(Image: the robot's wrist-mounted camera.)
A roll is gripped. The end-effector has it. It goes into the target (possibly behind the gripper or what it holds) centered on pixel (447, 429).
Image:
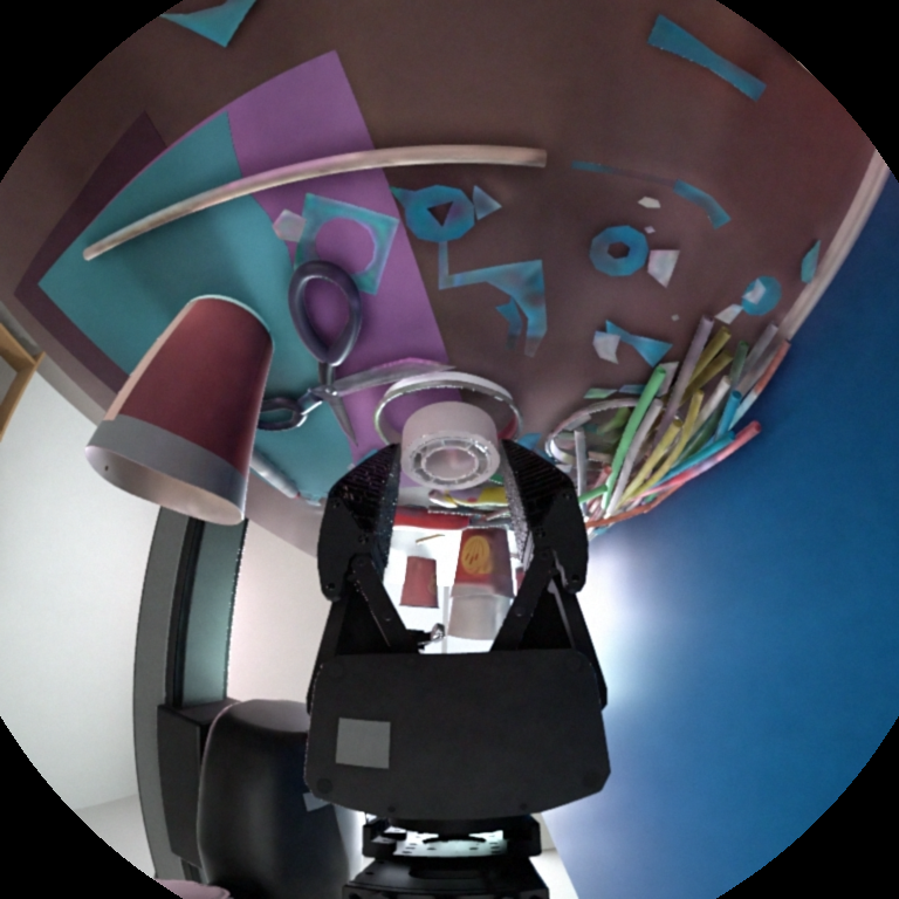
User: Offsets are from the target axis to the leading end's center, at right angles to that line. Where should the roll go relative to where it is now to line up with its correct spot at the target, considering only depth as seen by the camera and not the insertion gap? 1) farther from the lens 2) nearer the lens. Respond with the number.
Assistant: 1
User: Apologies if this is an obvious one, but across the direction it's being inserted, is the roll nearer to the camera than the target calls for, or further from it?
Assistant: nearer
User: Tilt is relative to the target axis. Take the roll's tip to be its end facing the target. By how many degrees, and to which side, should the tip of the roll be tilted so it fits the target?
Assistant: 3° to the right
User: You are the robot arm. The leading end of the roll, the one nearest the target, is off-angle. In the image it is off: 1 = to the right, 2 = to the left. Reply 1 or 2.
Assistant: 2
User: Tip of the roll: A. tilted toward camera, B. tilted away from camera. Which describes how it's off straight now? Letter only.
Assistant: B
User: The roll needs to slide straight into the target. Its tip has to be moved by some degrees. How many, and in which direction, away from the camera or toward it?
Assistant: 11 degrees, toward the camera.
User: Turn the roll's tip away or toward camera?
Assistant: toward
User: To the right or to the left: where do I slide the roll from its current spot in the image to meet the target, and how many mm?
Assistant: To the left, 1.1 mm
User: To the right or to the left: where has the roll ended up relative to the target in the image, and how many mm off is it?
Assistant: To the right, 1.1 mm
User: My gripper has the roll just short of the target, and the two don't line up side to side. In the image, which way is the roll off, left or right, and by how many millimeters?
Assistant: Right, 1.1 mm
